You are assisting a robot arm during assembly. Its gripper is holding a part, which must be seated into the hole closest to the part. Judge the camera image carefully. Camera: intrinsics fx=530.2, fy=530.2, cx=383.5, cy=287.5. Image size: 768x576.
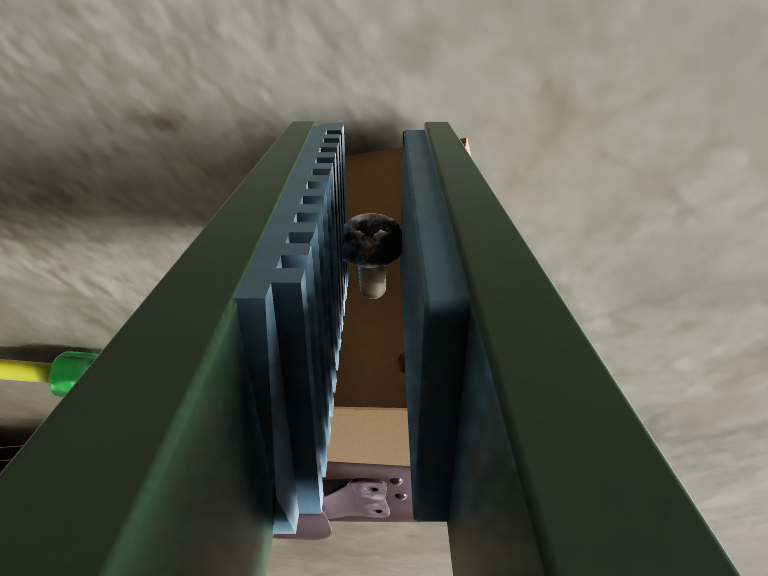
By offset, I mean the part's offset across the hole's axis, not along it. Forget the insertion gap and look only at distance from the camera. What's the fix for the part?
Move it away from the camera.
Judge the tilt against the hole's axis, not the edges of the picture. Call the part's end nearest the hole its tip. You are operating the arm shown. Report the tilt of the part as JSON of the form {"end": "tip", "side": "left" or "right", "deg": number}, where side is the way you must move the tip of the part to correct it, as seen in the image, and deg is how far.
{"end": "tip", "side": "right", "deg": 15}
